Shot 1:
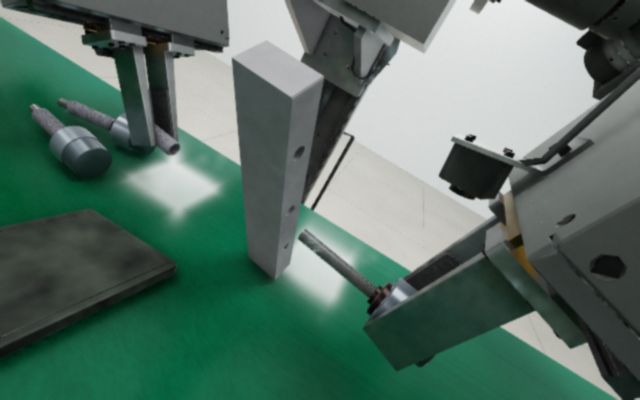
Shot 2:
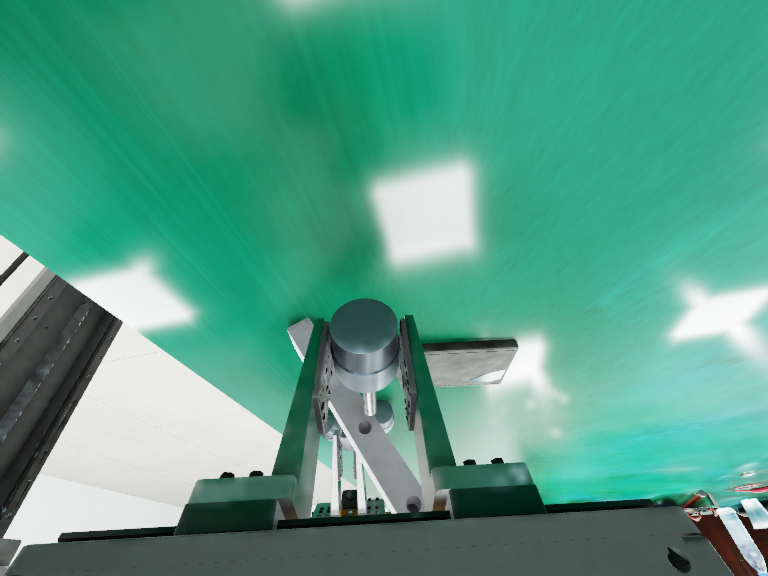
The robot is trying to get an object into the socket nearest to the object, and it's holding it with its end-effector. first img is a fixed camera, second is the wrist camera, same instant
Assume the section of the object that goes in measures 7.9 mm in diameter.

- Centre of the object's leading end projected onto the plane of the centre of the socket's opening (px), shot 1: (283, 219)
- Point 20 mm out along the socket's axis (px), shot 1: (316, 230)
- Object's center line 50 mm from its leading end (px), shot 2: (367, 371)
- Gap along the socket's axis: 15.0 mm
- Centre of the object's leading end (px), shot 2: (370, 409)
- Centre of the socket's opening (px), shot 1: (290, 210)
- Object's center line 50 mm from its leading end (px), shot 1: (369, 290)
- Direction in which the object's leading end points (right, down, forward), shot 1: [-0.76, -0.59, 0.27]
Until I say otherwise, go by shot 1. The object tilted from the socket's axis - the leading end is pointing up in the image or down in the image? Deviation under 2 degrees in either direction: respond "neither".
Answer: neither
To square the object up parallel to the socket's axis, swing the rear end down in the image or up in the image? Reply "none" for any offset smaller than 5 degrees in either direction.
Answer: none
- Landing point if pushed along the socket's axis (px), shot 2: (371, 418)
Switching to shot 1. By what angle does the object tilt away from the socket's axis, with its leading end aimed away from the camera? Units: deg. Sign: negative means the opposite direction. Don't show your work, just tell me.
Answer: 1
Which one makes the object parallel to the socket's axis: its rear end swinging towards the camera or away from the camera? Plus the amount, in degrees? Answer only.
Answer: Away, 1 degree
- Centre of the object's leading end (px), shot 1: (302, 234)
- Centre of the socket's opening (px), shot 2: (365, 427)
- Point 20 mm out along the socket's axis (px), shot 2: (362, 415)
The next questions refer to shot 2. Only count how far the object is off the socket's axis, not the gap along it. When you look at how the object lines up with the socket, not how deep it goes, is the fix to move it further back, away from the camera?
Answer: No
